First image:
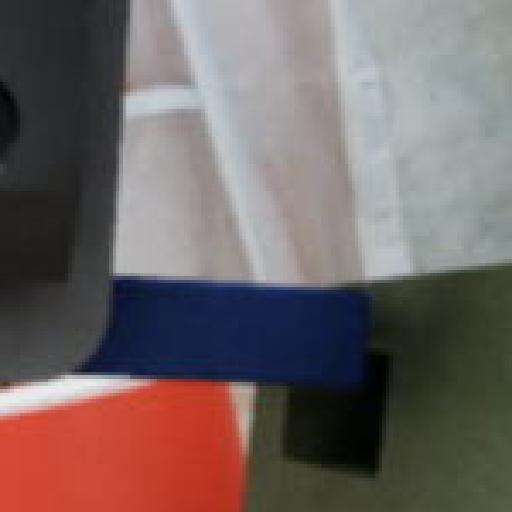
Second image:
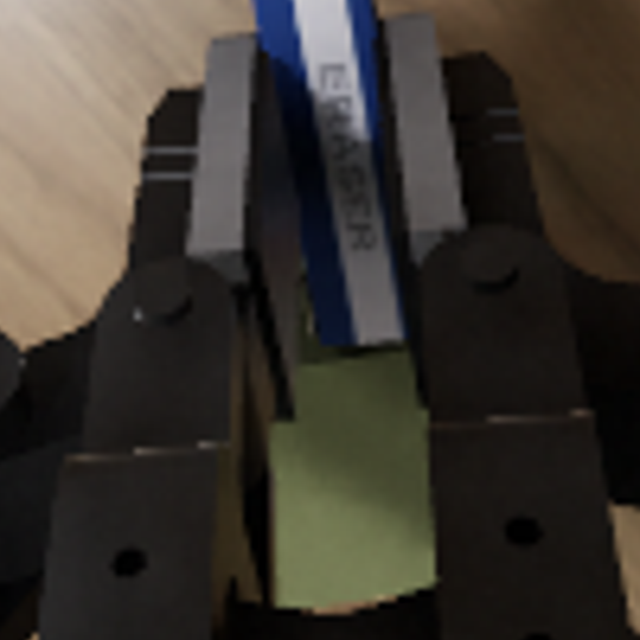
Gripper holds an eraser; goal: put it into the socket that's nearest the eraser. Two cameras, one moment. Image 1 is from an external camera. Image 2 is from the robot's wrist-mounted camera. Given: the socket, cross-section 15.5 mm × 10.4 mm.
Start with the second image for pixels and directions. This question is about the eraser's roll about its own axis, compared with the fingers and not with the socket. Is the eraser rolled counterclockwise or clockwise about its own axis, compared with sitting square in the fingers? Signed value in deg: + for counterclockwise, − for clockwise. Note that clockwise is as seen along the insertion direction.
-0.8
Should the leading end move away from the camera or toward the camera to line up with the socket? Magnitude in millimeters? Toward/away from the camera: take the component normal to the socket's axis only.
5.3 mm away
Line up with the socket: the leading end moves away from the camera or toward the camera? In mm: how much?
5.3 mm away
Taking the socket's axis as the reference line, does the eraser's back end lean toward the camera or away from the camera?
away
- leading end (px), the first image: (329, 334)
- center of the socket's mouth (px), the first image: (331, 402)
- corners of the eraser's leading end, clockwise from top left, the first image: (297, 286), (374, 291), (367, 390), (291, 371)
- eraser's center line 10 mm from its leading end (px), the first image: (209, 328)
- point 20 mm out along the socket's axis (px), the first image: (89, 368)
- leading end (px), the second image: (371, 322)
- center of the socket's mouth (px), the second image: (367, 292)
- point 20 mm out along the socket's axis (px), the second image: (345, 176)
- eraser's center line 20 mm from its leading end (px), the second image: (349, 193)
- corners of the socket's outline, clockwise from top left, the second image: (300, 270), (423, 251), (436, 315), (308, 335)
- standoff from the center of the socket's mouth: 0.8 mm
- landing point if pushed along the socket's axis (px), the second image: (372, 326)
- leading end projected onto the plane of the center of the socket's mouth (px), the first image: (339, 336)
